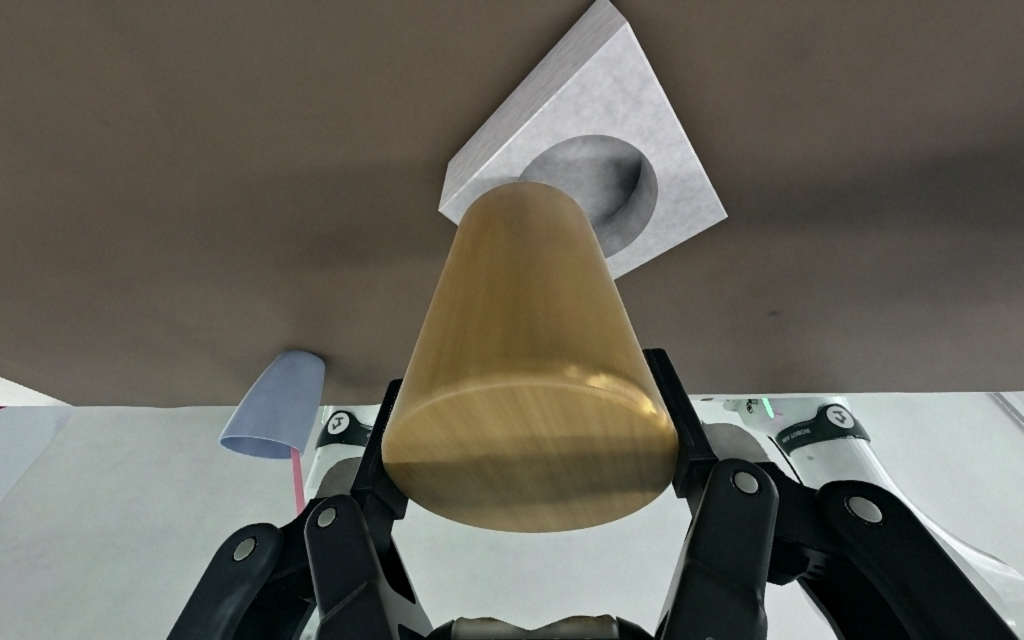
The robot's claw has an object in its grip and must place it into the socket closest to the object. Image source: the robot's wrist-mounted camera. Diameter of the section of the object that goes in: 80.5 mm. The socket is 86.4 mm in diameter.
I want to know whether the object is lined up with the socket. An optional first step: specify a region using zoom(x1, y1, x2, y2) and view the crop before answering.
zoom(370, 0, 960, 590)
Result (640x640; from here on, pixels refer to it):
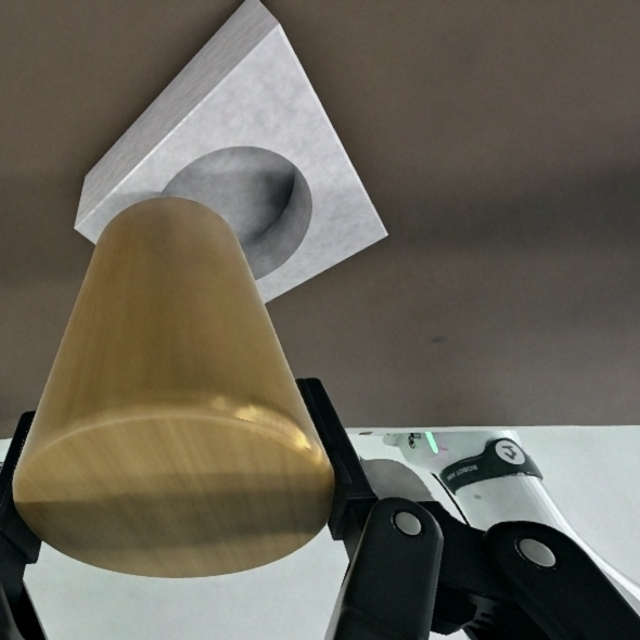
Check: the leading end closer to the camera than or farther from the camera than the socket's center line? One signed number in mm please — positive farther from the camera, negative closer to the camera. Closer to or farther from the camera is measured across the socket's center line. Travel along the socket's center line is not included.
5
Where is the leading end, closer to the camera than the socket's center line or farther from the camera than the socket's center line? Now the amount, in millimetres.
5 mm farther
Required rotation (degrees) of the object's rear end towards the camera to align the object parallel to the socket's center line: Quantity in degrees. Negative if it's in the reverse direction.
-14
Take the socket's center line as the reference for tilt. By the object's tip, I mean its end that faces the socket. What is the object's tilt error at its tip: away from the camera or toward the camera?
The tip is off by 14° away from the camera.
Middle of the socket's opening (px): [229, 229]
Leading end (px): [167, 273]
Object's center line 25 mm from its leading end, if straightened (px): [169, 307]
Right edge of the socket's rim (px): [312, 214]
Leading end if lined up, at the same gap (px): [235, 254]
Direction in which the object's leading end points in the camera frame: [0.02, -0.63, 0.78]
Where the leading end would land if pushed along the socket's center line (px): [166, 248]
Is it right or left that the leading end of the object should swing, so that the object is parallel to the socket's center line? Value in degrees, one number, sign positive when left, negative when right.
-1
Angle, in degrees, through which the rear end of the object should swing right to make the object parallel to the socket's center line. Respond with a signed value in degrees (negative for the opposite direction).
-1
